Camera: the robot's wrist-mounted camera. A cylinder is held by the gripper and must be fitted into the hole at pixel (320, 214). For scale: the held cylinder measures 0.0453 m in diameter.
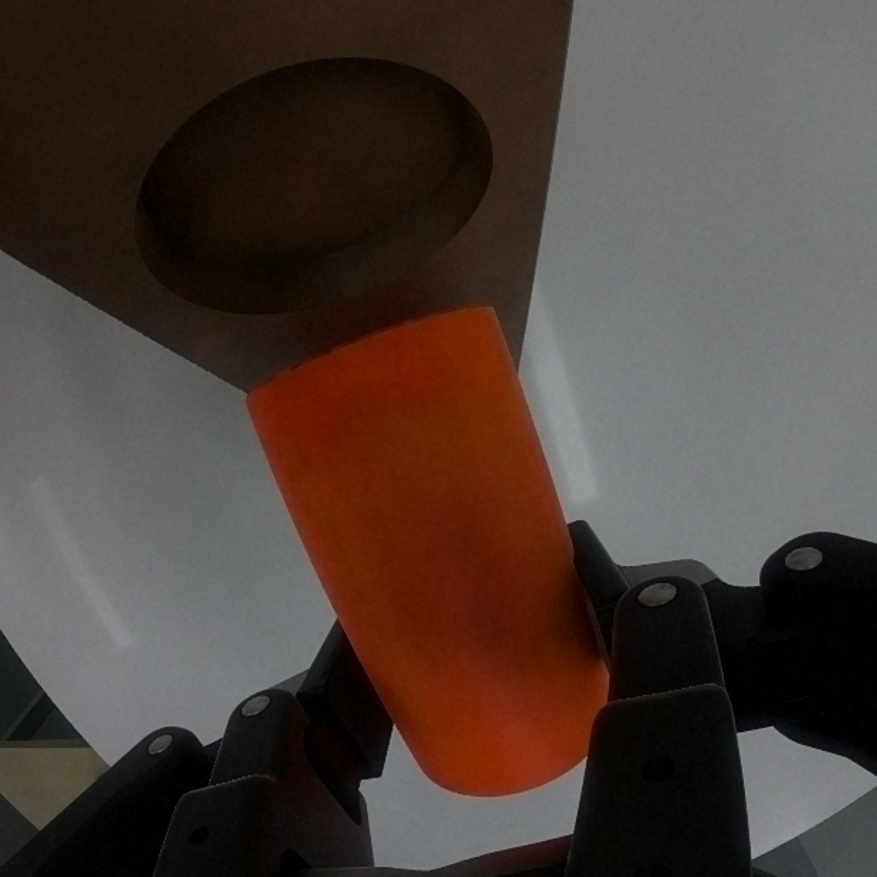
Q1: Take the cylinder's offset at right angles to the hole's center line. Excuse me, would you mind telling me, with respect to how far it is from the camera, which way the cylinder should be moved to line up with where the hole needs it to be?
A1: Nearer the camera
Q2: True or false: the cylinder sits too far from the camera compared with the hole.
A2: True
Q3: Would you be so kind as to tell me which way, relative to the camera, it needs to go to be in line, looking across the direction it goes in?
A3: Toward the camera
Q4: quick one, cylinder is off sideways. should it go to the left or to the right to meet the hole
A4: to the left
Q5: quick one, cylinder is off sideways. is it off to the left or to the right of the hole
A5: to the right
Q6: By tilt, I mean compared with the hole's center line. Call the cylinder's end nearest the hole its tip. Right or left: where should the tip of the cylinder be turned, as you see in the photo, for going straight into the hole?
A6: right
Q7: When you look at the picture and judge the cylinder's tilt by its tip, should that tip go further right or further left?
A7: The tip should go further right.
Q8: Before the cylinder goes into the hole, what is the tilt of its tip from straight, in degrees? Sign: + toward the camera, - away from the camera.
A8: +18.0°
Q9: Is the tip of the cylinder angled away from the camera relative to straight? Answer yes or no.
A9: no
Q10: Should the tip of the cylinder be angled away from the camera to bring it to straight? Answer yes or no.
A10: yes
